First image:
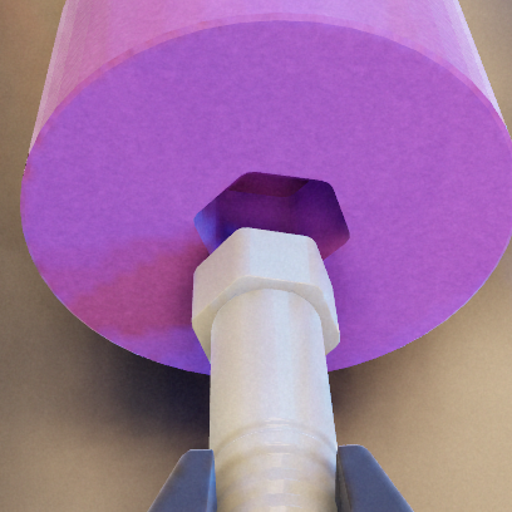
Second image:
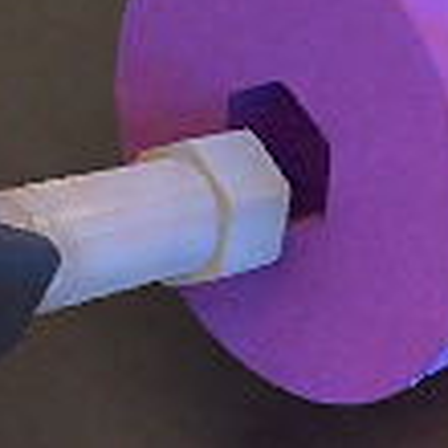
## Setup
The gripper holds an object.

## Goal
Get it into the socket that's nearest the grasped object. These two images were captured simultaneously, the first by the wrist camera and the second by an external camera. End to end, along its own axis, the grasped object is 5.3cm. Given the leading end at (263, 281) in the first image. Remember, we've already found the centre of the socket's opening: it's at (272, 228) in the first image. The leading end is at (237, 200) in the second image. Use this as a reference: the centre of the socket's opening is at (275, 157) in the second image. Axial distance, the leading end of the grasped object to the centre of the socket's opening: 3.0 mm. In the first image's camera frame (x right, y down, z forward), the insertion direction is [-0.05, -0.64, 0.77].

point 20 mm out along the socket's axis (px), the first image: (280, 338)
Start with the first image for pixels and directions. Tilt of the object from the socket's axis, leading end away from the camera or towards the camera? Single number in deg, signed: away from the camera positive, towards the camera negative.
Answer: +9
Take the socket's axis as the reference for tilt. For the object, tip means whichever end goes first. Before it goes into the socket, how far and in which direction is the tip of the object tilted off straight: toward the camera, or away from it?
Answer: 9° away from the camera
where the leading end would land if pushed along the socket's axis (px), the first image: (263, 267)
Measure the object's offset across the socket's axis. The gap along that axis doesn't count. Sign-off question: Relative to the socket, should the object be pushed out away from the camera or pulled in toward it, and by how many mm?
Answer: In toward the camera, 7.9 mm
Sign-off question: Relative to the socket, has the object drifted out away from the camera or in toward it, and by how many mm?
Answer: Out away from the camera, 7.9 mm
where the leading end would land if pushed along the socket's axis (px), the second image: (253, 193)
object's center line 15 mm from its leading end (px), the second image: (153, 220)
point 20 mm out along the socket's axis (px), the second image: (156, 200)
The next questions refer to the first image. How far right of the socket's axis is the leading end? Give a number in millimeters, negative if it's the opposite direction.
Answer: -1.7
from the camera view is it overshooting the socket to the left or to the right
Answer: to the left
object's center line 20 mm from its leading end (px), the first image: (269, 379)
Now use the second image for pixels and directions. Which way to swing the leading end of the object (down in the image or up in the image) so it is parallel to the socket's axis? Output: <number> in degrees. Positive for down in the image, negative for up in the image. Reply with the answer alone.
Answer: -5
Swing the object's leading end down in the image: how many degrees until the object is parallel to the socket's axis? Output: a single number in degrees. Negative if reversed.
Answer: -5
